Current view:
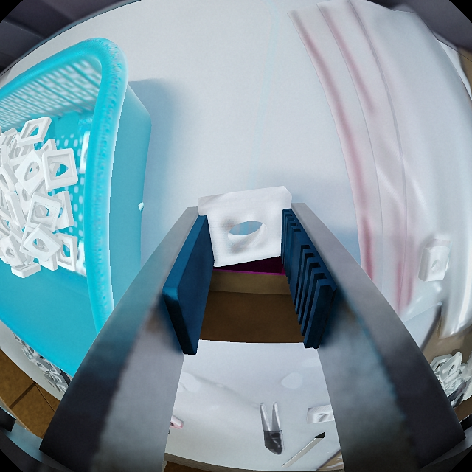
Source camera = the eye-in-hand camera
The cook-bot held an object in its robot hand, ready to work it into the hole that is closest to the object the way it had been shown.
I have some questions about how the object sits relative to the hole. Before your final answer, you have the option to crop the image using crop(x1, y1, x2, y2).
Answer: crop(200, 160, 360, 320)
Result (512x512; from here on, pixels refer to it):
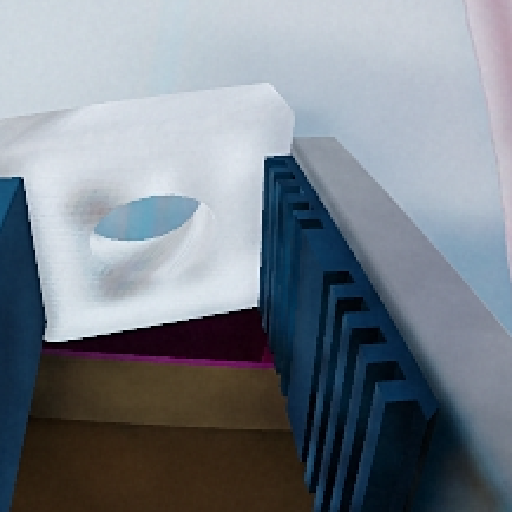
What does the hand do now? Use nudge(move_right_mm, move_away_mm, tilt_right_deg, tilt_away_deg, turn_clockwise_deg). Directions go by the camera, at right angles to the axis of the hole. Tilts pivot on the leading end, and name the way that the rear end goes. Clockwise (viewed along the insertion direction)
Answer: nudge(0.1, 0.4, 7, 8, 11)
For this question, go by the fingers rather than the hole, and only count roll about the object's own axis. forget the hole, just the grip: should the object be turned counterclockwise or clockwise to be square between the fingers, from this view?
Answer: clockwise
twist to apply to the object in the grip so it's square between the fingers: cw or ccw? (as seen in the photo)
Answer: cw
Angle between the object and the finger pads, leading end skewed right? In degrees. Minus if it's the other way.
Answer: 0
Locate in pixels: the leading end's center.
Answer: [152, 309]
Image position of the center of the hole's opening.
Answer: [150, 325]
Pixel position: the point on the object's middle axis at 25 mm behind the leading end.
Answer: [145, 147]
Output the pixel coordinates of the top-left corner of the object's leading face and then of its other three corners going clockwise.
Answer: [38, 310], [250, 273], [267, 307], [43, 347]
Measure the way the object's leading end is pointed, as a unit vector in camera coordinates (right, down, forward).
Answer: [0.06, 0.78, 0.62]
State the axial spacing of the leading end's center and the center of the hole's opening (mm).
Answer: 3 mm
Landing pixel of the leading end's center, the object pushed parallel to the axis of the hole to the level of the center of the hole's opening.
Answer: [149, 326]
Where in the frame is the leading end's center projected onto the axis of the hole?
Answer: [153, 307]
